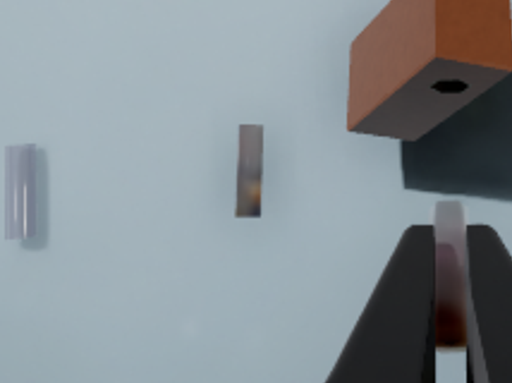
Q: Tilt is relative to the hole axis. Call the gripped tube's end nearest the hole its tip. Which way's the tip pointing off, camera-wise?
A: Away from the camera.
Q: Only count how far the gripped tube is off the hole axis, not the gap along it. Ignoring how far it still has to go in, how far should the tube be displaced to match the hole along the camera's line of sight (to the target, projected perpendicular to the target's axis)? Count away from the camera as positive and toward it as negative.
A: +7.9 mm
